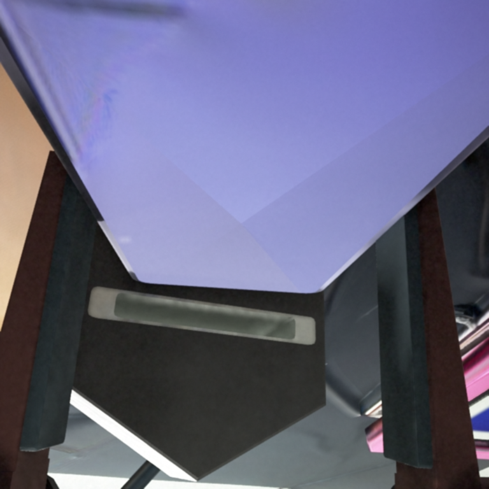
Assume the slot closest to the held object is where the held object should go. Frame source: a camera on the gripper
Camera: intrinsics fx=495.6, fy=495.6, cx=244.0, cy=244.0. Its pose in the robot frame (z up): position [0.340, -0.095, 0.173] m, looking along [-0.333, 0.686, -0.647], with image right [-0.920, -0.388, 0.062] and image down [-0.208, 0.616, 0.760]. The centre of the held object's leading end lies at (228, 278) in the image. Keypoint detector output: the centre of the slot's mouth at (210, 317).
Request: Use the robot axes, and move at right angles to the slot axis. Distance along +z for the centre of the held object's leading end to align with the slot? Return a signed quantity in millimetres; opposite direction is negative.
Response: 13

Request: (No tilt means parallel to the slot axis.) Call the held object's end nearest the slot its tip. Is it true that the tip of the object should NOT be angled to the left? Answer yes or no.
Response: no

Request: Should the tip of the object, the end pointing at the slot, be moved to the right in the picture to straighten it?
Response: No

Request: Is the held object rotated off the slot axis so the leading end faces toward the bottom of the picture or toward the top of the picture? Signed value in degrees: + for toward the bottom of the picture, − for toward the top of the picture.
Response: -5.6

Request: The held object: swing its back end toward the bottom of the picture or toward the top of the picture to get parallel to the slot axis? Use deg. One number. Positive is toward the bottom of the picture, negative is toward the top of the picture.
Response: -5.6

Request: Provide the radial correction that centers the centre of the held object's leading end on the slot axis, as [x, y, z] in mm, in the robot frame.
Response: [3.7, 4.5, 13.2]

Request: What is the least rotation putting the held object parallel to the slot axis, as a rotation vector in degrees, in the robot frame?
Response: [7, -4, -14]

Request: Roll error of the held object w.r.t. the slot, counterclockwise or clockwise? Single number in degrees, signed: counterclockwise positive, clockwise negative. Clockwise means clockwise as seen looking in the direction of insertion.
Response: 1.1

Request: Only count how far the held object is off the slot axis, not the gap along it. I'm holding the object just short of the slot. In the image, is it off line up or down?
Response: up

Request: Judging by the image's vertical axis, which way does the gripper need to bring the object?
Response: Down

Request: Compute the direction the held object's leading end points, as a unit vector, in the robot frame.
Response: [-0.31, 0.86, -0.40]
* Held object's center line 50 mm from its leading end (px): (235, 239)
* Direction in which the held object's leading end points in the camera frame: [-0.07, 0.30, 0.95]
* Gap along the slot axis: 8 mm
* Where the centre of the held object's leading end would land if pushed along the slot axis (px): (221, 284)
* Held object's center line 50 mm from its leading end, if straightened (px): (278, 227)
